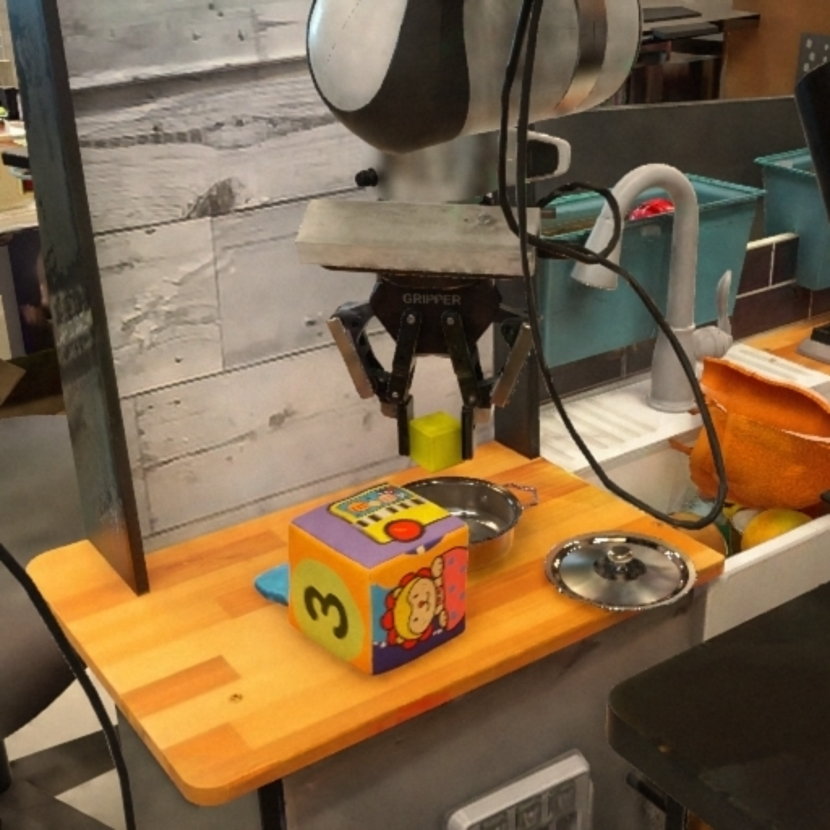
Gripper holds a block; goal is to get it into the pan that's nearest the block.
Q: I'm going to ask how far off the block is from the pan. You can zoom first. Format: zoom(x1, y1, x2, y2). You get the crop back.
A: zoom(300, 320, 600, 620)
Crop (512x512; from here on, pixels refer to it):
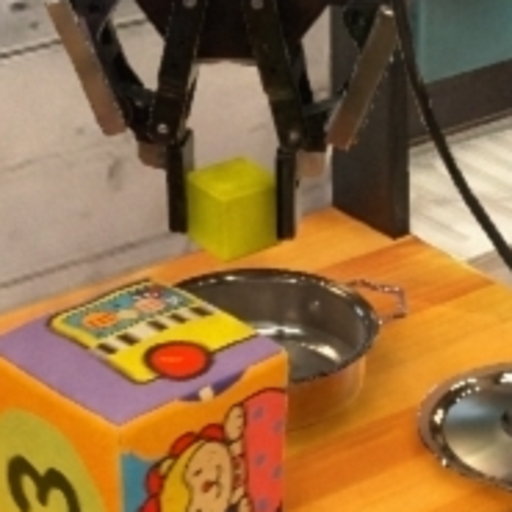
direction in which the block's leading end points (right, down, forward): [0.03, 0.91, 0.42]
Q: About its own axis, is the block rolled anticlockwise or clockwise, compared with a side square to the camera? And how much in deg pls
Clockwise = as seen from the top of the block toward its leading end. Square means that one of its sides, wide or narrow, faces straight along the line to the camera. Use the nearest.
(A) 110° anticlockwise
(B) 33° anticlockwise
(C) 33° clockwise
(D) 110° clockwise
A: B
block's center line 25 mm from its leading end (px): [233, 185]
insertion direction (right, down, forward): [0.03, 0.91, 0.40]
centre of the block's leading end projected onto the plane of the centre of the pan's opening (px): [237, 329]
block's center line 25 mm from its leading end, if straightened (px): [233, 184]
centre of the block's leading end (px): [234, 241]
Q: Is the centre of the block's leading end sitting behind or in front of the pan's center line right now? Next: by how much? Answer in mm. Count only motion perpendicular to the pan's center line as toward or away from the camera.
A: Hard to tell from this view: somewhere between 8.0 mm in front and 3.0 mm behind. A closer look or another angle would help.
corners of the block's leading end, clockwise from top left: [184, 238], [244, 218], [285, 244], [225, 265]
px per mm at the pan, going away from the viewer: 1.2
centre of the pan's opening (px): [255, 323]
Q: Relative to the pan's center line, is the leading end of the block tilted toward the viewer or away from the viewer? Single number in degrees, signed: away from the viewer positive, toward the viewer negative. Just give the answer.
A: 1
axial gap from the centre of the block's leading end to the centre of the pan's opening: 39.7 mm
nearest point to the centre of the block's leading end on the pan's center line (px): [253, 236]
